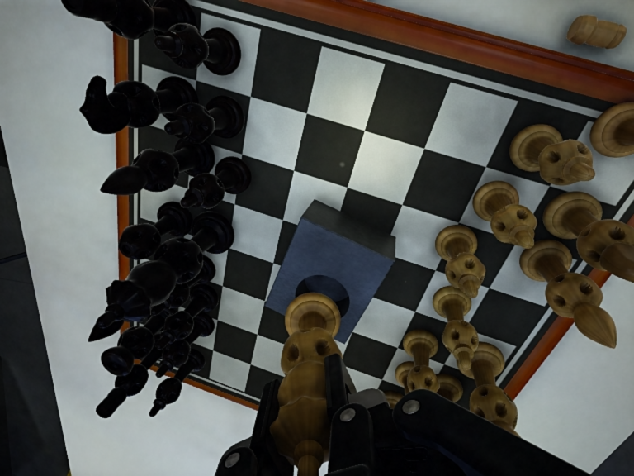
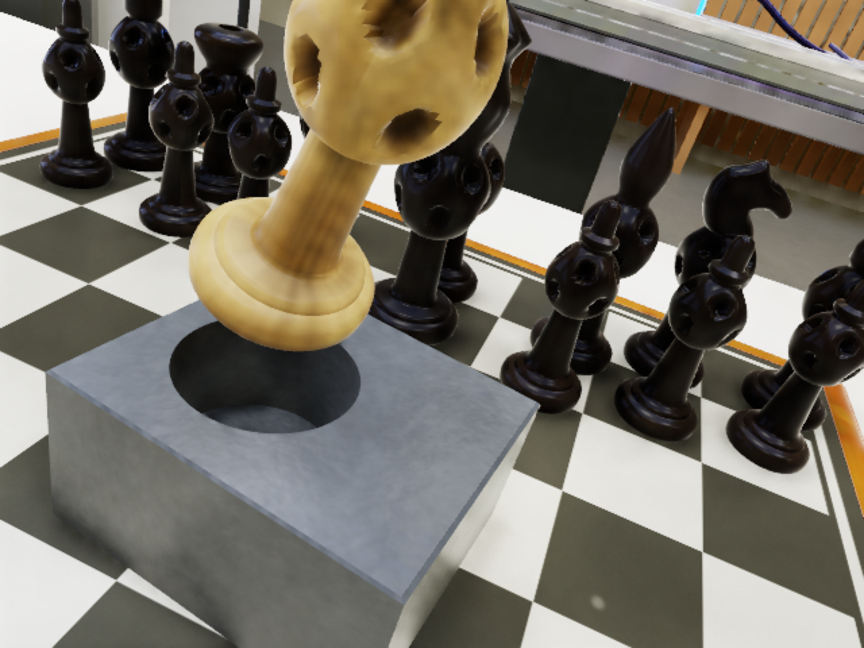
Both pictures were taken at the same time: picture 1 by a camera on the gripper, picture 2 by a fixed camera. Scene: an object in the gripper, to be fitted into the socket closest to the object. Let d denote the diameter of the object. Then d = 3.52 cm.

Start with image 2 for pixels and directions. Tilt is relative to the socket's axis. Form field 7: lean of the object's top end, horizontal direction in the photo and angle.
Right, 10°
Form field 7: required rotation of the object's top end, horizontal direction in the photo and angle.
Left, 10°
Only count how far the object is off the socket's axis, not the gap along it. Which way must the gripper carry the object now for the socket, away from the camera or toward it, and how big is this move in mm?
Toward the camera, 2 mm.
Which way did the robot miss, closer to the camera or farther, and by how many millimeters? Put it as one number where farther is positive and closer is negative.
+2 mm
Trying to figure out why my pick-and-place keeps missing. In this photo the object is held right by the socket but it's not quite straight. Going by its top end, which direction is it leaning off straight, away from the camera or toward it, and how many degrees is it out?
Toward the camera, 15°
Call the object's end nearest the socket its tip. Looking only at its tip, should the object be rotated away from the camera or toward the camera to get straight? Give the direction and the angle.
Toward the camera, 15°
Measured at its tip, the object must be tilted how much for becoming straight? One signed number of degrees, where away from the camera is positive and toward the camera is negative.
-15°
